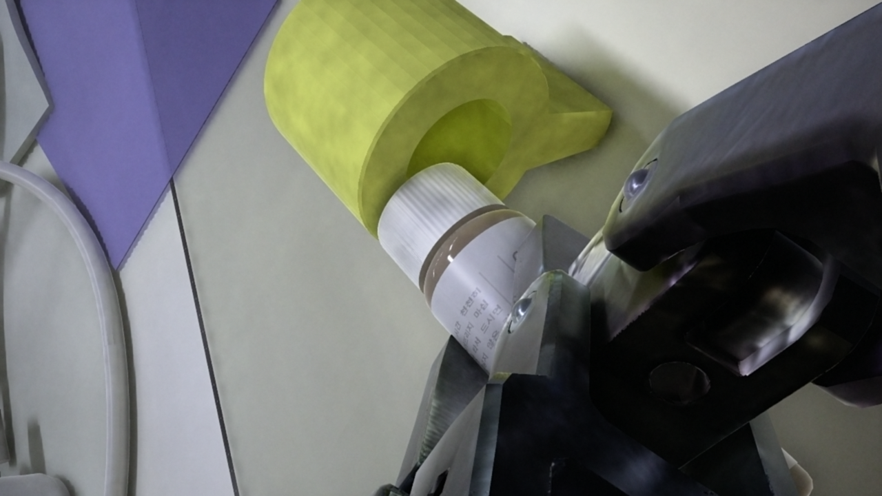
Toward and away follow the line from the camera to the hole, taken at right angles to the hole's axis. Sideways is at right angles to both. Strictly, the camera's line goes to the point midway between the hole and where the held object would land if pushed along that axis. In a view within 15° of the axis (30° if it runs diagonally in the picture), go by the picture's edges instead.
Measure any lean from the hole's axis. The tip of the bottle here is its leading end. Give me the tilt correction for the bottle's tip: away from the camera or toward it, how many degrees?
Away from the camera, 4°
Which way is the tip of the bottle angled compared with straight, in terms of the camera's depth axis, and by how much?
Toward the camera, 4°
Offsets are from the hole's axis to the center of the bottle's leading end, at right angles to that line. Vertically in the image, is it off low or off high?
Low
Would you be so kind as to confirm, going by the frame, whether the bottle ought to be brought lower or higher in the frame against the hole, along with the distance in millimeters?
Higher, 12 mm
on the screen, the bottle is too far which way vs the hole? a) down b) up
a
